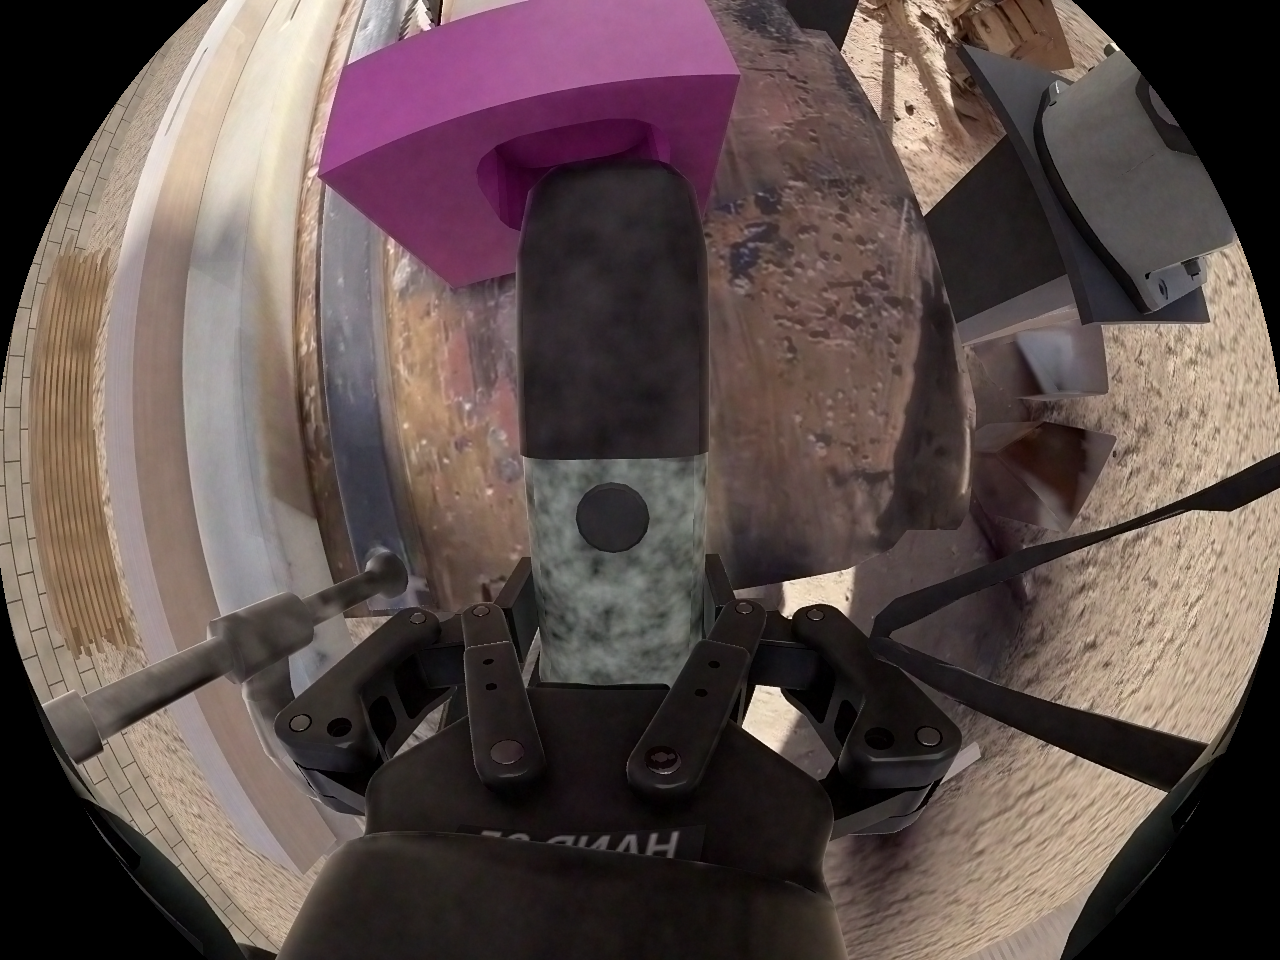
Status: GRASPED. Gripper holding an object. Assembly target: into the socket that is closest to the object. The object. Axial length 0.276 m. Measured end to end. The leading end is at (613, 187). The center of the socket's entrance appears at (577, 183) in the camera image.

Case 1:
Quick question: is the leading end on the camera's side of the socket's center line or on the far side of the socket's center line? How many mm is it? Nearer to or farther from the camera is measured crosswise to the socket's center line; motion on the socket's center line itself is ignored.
2.2 mm to the camera's side
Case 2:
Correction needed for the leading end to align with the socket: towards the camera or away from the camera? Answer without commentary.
away
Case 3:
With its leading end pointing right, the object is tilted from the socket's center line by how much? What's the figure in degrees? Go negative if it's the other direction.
+8
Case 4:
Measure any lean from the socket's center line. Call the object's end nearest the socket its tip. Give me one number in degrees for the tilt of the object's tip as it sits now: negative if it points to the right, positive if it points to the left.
-8°
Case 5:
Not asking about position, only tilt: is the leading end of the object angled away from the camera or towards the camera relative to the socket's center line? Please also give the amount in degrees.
9 degrees towards
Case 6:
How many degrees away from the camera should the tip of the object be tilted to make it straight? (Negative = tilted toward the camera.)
9°
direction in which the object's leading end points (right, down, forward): [-0.01, -0.98, -0.22]
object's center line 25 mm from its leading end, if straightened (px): (624, 250)
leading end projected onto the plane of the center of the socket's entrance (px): (610, 174)
